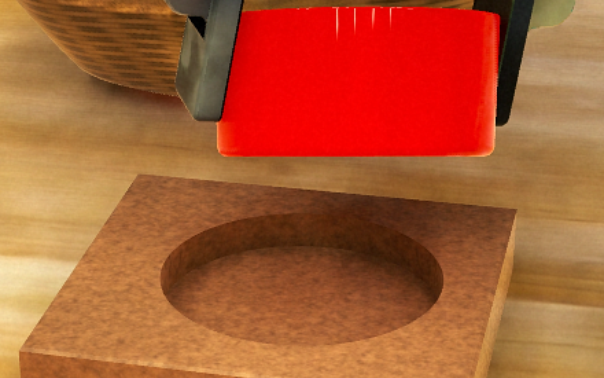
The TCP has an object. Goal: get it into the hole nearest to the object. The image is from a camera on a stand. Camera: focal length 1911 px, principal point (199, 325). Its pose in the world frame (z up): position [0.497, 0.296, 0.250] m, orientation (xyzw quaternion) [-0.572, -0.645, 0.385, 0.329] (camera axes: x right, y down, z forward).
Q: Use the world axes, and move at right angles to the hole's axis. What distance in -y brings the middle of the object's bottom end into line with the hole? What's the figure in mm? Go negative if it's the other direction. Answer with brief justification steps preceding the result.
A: Move right ≈ -13.2 mm, along [-0.06, 1.00, 0.00]
Move away from the camera ≈ -9.1 mm, along [-1.00, -0.06, 0.00]
y: -13.2 × 1.0 + -9.1 × -0.06 = -12.7 mm
=> 12.7
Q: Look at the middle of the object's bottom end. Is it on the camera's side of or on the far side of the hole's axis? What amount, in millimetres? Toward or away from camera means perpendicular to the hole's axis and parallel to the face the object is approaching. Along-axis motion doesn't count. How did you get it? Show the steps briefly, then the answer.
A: Lower end at (355, 156), hole at (301, 275)
Gap along the axis ≈ 29.7 mm
Pushed straight in, it lands at (352, 260)
Its miss has a component of 16.1 px away from the camera
Scale that way ≈ 1.76 px/mm
Offset = 16.1 / 1.76 = 9.1 mm
=> far side, 9.1 mm
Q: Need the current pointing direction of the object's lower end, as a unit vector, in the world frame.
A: [0.41, 0.04, -0.91]
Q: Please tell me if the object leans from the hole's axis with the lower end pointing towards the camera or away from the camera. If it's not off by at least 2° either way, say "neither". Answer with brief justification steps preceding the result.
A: If it were straight, the object would be seen about 66° from end-on
It's seen about 90° from end-on
Its upper end leans 90 - 66 = 24° away from the camera, so its lower end points towards the camera
=> towards
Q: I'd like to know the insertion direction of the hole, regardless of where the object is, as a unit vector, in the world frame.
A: [0.00, 0.00, -1.00]
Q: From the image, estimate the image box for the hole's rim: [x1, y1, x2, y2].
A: [160, 213, 443, 345]
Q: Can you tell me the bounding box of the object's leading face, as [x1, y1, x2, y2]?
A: [218, 156, 492, 156]
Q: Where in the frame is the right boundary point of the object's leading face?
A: (493, 156)
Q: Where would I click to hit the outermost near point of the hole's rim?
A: (298, 345)
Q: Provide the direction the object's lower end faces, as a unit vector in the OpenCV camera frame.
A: [0.00, 1.00, 0.09]
